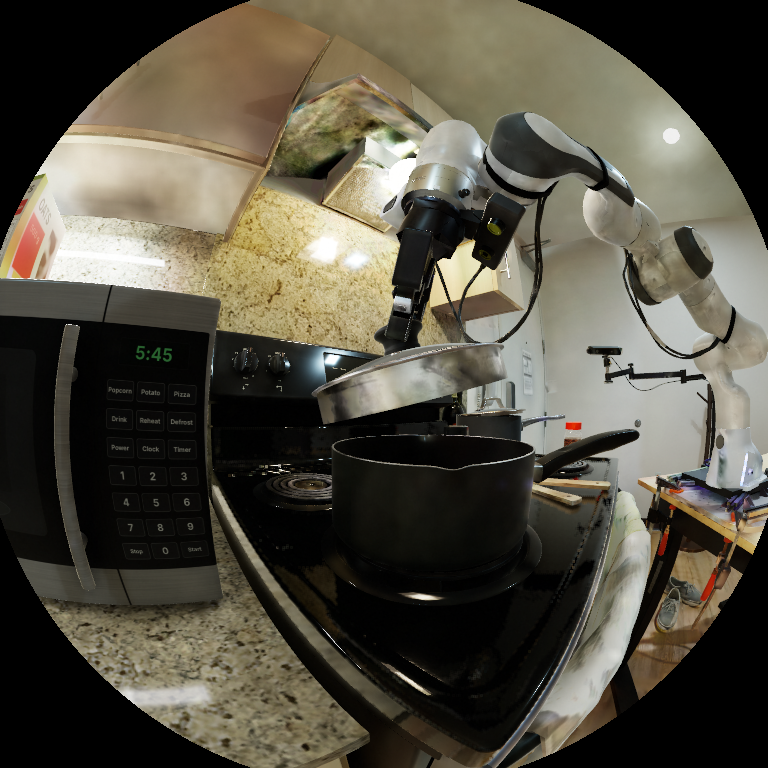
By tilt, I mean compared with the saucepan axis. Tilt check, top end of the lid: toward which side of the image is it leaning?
Left
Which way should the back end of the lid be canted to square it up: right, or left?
It should be canted right.
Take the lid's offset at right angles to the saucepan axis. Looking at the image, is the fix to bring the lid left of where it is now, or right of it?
The fix is to bring it right.
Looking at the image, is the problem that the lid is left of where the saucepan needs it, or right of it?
It's left of it.
